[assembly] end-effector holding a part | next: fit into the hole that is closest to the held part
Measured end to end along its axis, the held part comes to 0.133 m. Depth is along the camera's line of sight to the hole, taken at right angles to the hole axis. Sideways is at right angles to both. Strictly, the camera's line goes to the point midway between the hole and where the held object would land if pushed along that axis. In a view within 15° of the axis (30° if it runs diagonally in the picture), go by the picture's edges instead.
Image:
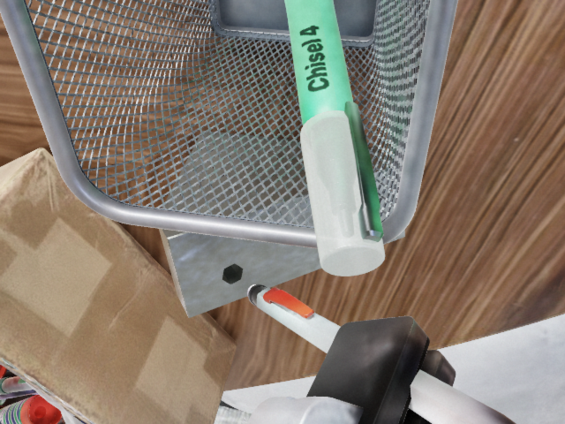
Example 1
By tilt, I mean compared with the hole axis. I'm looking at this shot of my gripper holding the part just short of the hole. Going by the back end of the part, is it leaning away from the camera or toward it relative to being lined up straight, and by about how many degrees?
Toward the camera, 14.0°
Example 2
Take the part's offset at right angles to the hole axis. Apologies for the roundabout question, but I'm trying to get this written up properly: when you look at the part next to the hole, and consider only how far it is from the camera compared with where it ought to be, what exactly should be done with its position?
Move it farther from the camera
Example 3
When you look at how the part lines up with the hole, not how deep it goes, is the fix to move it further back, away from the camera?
Yes
